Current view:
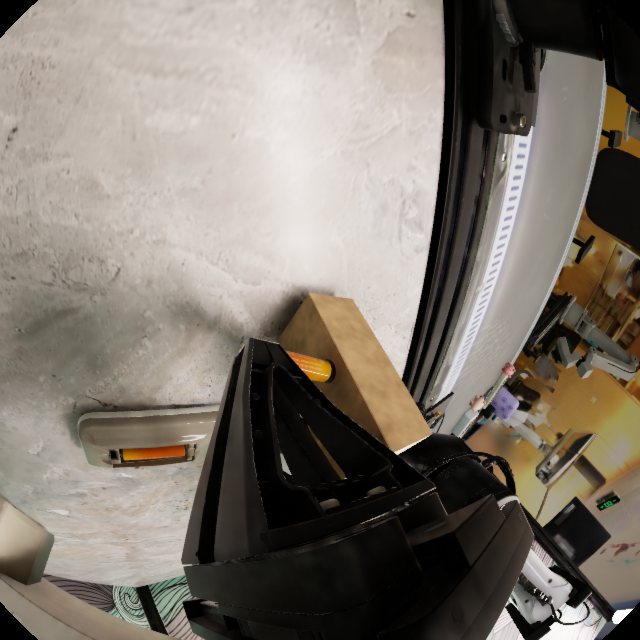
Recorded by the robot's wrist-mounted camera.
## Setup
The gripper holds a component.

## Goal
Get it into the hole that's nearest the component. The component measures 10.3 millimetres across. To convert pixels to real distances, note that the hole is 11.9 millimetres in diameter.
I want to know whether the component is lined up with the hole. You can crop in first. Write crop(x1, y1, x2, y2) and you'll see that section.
crop(270, 320, 370, 420)
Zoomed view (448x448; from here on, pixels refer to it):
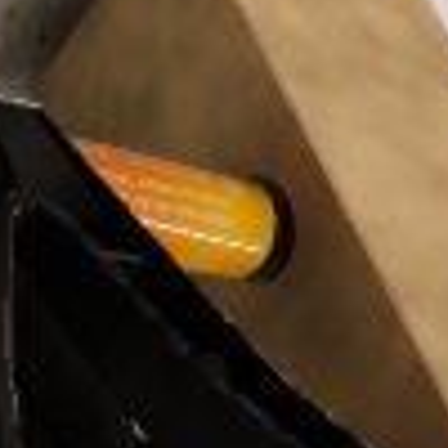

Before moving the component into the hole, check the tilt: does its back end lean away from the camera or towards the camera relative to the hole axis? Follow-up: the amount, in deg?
Towards, 2°

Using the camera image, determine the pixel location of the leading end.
(246, 230)

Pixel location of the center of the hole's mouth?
(258, 229)

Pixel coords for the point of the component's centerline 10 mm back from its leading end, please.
(173, 215)

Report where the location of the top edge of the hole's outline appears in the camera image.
(254, 175)

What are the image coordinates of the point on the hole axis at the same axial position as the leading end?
(236, 231)

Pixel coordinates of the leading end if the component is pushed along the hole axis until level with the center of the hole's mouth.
(268, 229)

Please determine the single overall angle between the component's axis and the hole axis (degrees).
13°
